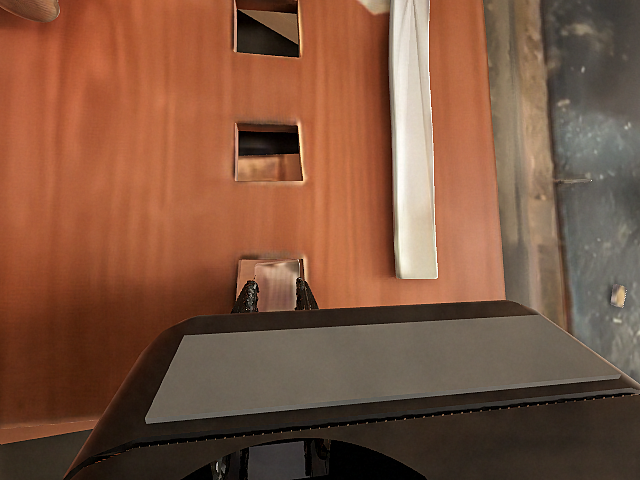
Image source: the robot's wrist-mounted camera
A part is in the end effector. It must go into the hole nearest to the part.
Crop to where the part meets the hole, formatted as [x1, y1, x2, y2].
[210, 210, 380, 380]
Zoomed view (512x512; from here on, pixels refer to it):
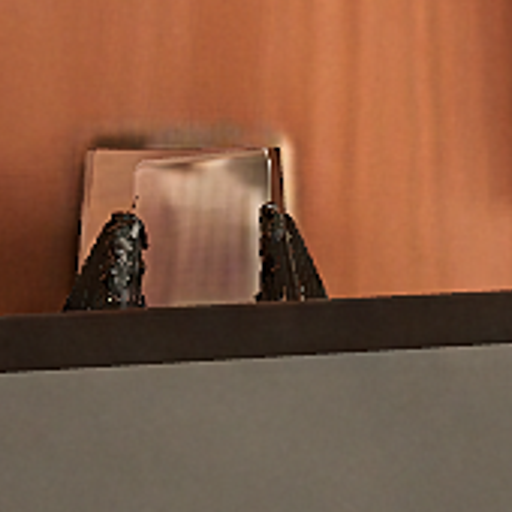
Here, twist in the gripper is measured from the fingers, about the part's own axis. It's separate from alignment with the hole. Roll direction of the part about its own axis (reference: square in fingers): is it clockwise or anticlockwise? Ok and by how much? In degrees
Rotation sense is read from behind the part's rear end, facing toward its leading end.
1 degree anticlockwise
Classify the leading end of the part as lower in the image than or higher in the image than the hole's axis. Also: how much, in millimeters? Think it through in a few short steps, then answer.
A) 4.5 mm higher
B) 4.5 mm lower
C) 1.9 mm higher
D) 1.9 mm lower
Leading end at [201, 250], hole at [183, 236]
Gap along the axis ≈ 4.2 mm
Pushed straight in, it lands at [201, 247]
Its miss has a component of 11.1 px toward the bottom of the picture
Scale that way ≈ 5.95 px/mm
Offset = 11.1 / 5.95 = 1.9 mm
Answer: D
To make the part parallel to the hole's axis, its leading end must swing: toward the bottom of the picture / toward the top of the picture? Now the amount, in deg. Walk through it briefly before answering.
Leading end at [201, 250]
10 mm back along its center line: [200, 269]
If it were straight, that would be at [201, 257]
The difference has a component of 11.6 px toward the bottom of the picture
At about 6.6 px/mm, that's 11.6 / 6.6 = 1.8 mm
Its rear end leans asin(1.8 / 10) = 10° that way, so its leading end points toward the top of the picture
Answer: 10 degrees down
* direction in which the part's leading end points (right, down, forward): [-0.13, -0.11, 0.99]
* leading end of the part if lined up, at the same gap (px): [182, 238]
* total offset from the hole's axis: 3.7 mm
